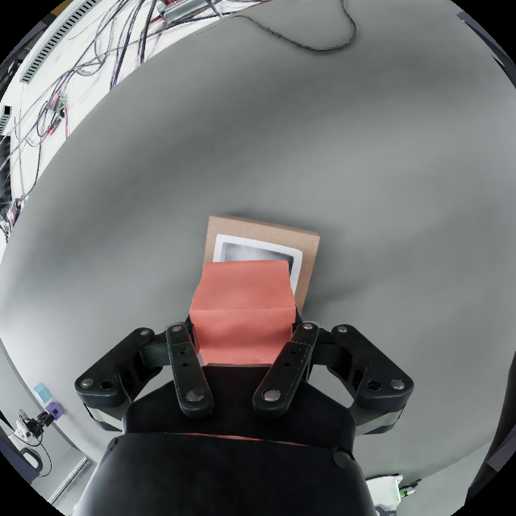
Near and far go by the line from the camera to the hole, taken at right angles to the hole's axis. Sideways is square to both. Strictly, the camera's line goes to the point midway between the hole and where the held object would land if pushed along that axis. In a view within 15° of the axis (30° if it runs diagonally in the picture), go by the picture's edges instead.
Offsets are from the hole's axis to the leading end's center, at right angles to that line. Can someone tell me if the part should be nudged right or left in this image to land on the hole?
It should be nudged left.
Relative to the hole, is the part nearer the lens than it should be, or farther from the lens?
Farther
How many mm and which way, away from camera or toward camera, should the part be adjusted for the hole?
3 mm toward the camera.
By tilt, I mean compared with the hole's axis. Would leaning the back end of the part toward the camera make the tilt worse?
No
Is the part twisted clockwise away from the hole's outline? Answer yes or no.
No
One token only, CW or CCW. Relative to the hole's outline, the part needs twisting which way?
CW
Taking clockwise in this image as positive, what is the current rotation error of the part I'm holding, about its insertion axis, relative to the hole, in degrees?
-10.2°
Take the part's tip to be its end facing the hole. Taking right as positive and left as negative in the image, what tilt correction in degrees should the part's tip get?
15.7°
